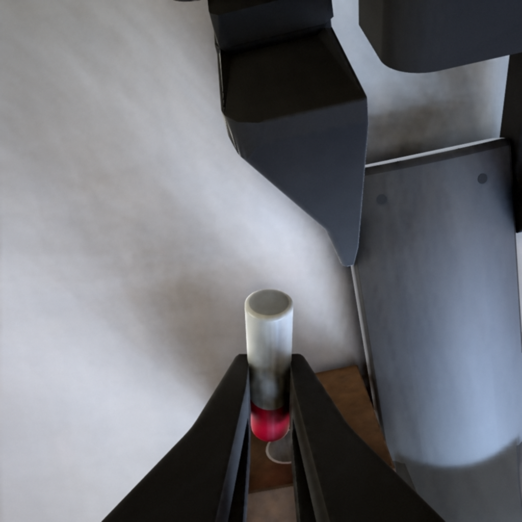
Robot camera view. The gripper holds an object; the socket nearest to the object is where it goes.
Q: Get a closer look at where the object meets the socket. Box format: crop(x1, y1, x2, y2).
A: crop(170, 280, 400, 510)
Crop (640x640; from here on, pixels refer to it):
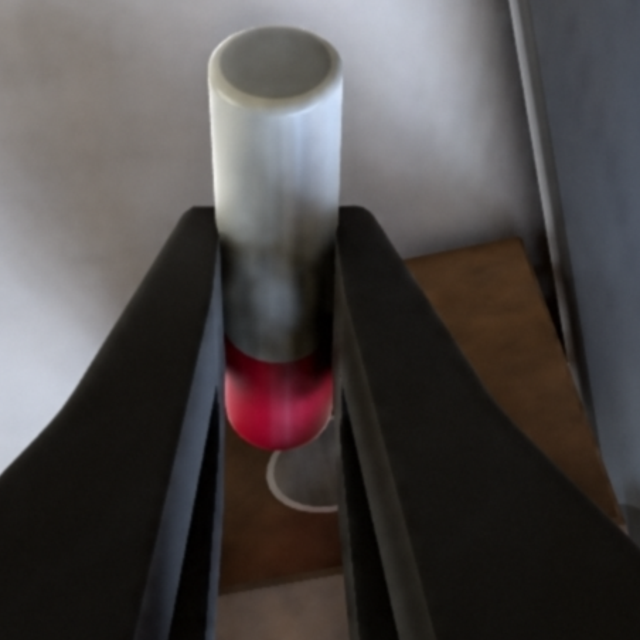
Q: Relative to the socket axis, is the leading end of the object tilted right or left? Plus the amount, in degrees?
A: 9° left
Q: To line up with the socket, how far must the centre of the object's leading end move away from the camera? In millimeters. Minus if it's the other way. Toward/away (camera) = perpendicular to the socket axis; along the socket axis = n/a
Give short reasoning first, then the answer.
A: Leading end at [279, 412], socket at [336, 460]
Gap along the axis ≈ 6.5 mm
Pushed straight in, it lands at [294, 468]
Its miss has a component of 4.3 px away from the camera
Scale that way ≈ 6.61 px/mm
Offset = 4.3 / 6.61 = 0.7 mm
Final answer: -0.7
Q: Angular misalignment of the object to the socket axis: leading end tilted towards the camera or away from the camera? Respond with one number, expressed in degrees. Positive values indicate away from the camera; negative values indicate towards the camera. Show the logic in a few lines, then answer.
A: If it were straight, the object would be seen about 56° from end-on
It's seen about 34° from end-on
Its back end leans 56 - 34 = 22° towards the camera, so its leading end points away from the camera
Final answer: +22
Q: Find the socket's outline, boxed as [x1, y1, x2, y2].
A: [273, 417, 399, 506]
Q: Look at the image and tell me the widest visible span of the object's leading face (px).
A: 103
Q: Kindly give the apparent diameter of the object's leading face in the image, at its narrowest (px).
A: 91
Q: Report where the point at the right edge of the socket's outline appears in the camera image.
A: [398, 441]
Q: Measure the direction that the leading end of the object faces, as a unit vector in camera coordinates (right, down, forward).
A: [0.02, 0.82, 0.56]
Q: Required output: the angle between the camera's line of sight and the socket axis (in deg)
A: 53
